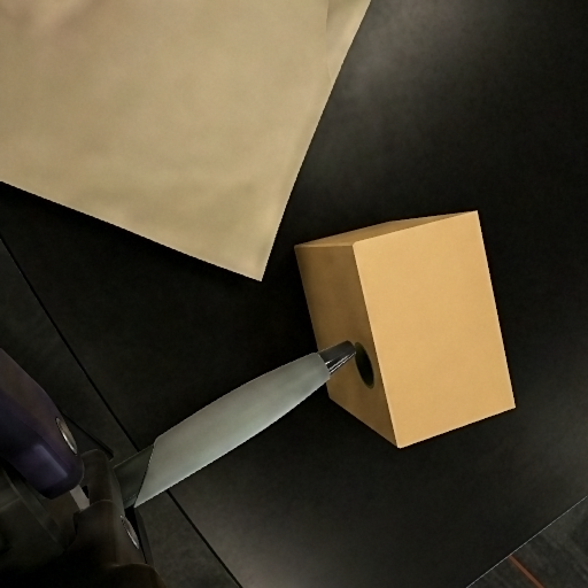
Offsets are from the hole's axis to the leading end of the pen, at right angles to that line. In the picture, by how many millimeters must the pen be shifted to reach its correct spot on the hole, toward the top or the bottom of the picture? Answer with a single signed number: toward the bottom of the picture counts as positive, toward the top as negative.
+5 mm

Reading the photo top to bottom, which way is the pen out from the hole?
Toward the top

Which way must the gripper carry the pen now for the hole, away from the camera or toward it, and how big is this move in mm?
Away from the camera, 4 mm.

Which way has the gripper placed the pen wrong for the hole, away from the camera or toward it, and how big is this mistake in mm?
Toward the camera, 4 mm.

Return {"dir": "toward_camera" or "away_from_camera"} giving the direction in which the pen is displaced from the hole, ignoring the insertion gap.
{"dir": "toward_camera"}

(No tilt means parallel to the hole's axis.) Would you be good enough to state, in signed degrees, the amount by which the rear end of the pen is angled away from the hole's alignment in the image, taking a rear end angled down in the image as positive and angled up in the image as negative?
+14°

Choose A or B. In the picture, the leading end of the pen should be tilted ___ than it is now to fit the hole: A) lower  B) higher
A
